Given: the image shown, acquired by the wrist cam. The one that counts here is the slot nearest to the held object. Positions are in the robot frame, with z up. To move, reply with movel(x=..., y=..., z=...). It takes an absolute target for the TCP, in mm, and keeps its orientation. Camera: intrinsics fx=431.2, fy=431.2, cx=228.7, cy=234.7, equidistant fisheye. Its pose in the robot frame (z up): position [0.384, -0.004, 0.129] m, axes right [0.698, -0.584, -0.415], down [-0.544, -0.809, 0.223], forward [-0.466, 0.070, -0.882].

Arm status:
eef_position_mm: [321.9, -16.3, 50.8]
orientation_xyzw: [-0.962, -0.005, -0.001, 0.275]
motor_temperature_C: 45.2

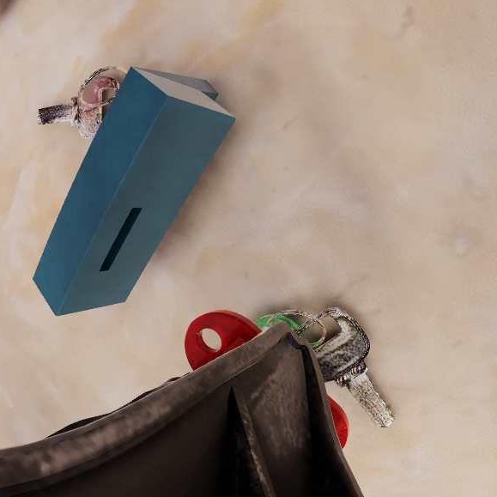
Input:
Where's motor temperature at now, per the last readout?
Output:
45.2 C
